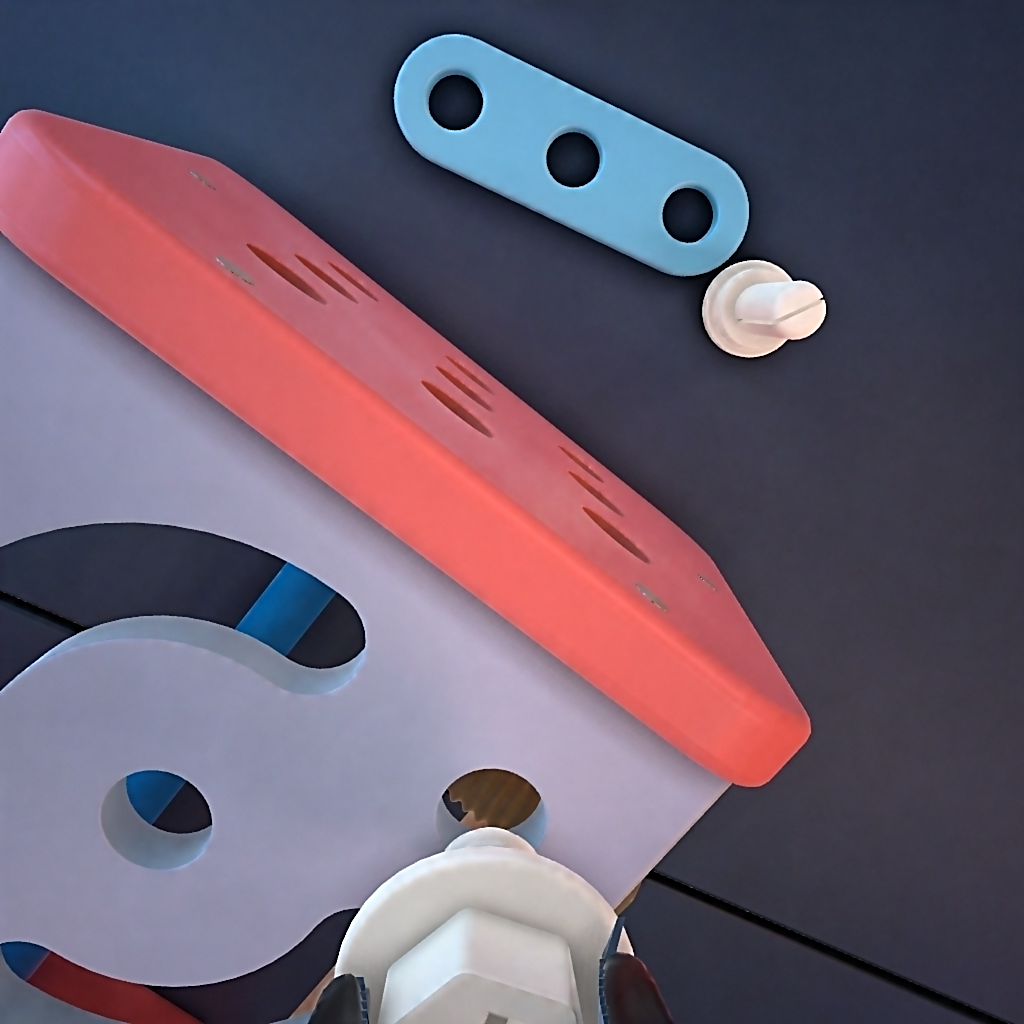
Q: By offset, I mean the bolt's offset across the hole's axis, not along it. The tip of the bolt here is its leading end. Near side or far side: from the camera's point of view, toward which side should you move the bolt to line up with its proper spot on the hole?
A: Near side
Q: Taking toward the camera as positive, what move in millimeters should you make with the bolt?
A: 4.0 mm
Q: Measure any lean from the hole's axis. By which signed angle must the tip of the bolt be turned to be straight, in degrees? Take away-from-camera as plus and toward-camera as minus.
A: -4°
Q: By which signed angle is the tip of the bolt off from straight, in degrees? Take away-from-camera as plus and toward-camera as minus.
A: +4°
